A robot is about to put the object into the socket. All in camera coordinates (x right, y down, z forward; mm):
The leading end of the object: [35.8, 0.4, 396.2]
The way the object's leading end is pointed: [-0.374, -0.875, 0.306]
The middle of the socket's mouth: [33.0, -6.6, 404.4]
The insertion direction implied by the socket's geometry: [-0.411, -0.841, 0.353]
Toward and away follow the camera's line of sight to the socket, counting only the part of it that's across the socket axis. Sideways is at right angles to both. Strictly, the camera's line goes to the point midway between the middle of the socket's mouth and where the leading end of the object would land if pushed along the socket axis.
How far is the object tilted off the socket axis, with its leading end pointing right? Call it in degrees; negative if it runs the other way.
3

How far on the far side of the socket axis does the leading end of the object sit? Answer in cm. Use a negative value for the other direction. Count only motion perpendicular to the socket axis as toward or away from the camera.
-0.50

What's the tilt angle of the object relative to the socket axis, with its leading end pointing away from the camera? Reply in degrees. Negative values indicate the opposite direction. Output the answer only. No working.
-3

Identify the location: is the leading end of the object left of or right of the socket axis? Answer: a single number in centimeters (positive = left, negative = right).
0.01
